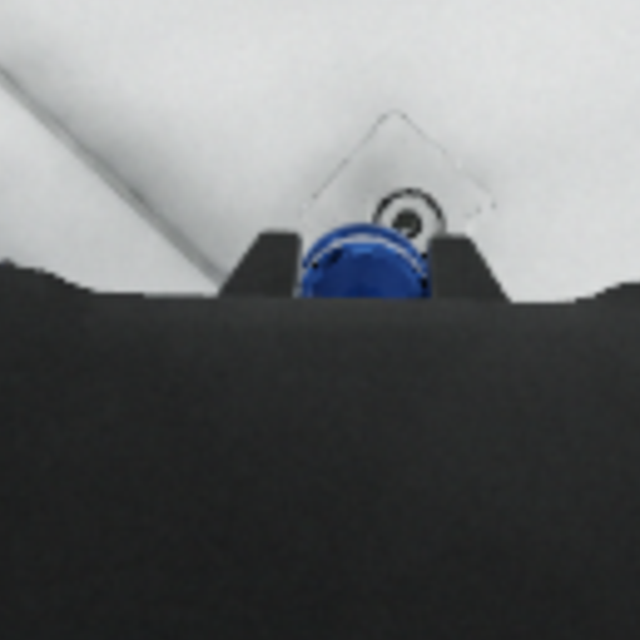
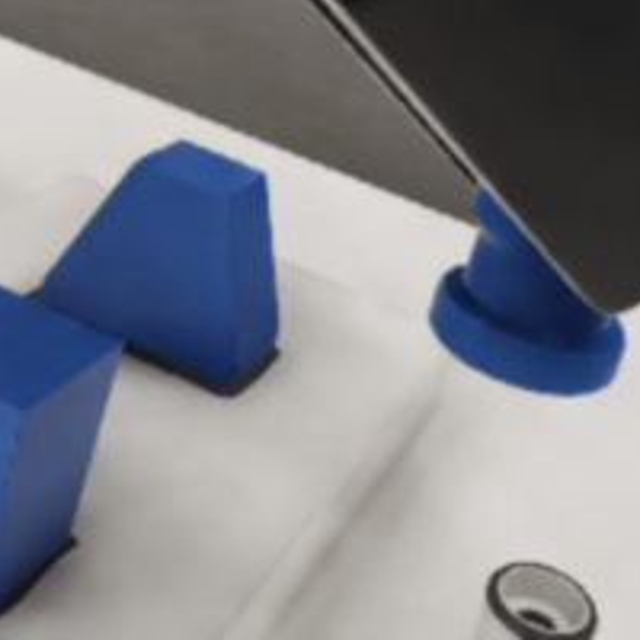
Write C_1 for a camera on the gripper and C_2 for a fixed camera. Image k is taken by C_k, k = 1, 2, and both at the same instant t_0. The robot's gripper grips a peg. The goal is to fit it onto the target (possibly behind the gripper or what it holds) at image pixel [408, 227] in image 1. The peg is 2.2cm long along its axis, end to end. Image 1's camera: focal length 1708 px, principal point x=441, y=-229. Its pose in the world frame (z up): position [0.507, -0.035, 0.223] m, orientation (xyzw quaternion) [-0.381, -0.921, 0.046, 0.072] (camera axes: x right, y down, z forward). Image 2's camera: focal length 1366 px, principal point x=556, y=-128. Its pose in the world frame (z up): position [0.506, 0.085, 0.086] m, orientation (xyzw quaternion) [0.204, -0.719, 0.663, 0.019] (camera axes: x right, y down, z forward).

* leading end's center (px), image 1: x=363, y=292
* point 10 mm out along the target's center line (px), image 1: x=416, y=238
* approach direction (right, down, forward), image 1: [-0.10, 0.14, 0.99]
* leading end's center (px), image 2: x=520, y=347
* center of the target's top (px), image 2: x=544, y=598
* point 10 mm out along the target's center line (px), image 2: x=586, y=474
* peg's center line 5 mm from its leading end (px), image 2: x=541, y=282
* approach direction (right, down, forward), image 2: [-0.30, 0.95, 0.12]
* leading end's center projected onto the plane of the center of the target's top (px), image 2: x=456, y=545
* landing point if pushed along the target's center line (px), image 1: x=355, y=269

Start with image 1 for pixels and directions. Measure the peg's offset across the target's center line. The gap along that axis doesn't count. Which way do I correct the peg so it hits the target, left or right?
right

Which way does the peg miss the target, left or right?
left

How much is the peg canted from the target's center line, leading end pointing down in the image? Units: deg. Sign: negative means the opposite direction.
1.5

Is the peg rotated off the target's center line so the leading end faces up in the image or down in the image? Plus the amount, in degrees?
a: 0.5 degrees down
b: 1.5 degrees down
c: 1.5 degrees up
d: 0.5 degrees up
b

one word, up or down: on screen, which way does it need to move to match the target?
up
